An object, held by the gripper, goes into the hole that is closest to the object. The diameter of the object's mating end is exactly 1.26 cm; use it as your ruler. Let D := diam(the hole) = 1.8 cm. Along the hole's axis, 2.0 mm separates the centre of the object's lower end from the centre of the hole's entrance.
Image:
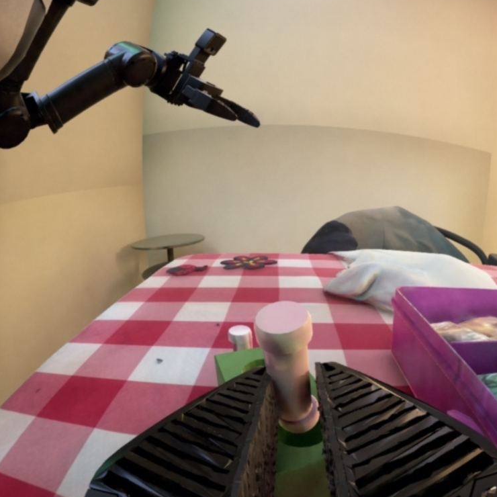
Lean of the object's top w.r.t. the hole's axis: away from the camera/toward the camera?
Toward
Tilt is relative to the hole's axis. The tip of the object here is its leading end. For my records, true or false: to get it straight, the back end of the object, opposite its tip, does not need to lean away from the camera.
False
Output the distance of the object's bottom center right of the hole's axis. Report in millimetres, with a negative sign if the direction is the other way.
-1
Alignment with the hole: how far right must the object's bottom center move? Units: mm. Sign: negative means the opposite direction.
1
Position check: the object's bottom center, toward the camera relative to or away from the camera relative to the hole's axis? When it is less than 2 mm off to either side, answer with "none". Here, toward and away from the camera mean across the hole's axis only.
none
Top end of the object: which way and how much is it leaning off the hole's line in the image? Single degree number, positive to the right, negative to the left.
-5.5°
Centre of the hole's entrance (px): (301, 426)
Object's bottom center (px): (298, 417)
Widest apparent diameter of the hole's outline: 60 px
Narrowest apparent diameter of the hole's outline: 40 px
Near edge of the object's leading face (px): (298, 435)
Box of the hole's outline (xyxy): [271, 407, 330, 447]
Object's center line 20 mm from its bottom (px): (292, 374)
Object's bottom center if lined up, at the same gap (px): (301, 421)
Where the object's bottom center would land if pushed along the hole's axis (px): (298, 422)
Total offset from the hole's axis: 2 mm
